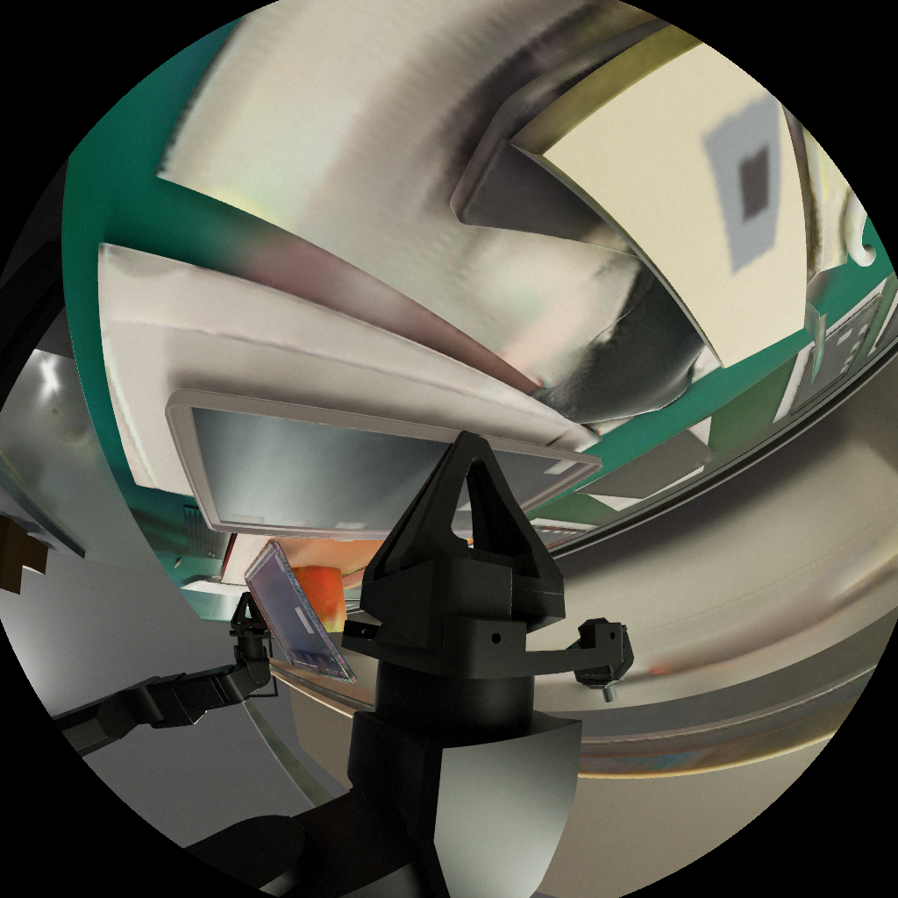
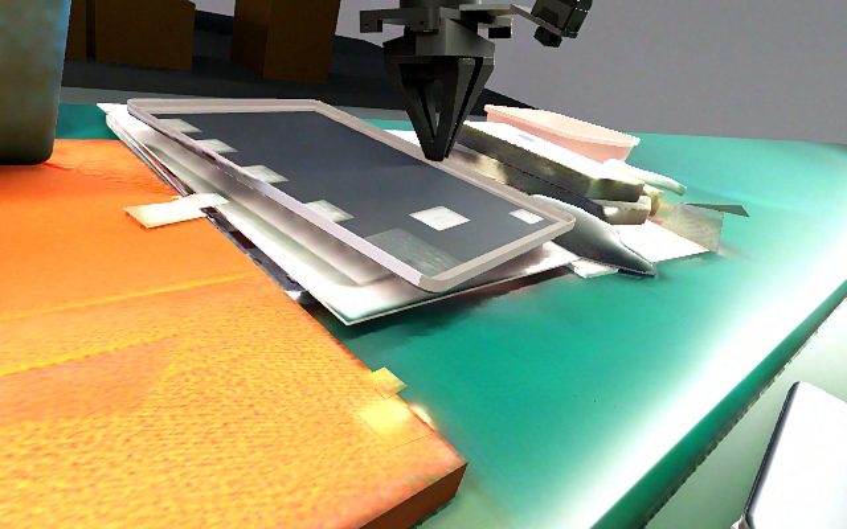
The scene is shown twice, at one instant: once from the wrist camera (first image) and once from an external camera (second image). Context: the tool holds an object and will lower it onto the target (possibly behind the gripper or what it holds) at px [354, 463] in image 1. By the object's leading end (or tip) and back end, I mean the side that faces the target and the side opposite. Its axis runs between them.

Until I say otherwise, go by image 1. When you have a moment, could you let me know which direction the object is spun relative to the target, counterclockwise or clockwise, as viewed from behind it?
Counterclockwise

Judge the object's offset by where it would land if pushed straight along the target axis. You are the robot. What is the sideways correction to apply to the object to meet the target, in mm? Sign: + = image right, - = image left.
-22.5 mm

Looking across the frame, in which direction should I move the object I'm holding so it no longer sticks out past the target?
To the left.

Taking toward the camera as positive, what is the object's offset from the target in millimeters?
-18.7 mm
